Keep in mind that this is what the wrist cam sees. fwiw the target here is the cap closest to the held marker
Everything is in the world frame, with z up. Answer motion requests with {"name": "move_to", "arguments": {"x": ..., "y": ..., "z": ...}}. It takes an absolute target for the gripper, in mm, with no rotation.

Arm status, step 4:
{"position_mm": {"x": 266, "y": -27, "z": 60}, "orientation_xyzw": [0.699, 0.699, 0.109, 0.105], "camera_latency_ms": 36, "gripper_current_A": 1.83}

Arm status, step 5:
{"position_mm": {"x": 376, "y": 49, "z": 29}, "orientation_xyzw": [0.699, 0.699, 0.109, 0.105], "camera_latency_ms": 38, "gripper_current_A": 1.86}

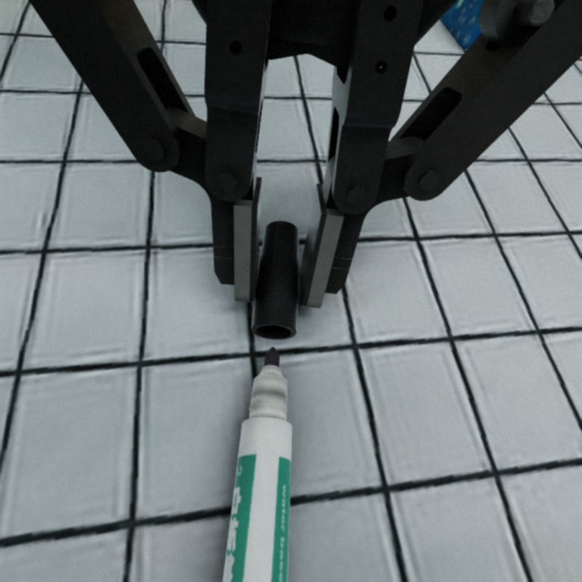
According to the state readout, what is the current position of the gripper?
{"x": 376, "y": 49, "z": 29}

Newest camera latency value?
38 ms

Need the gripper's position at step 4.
{"x": 266, "y": -27, "z": 60}
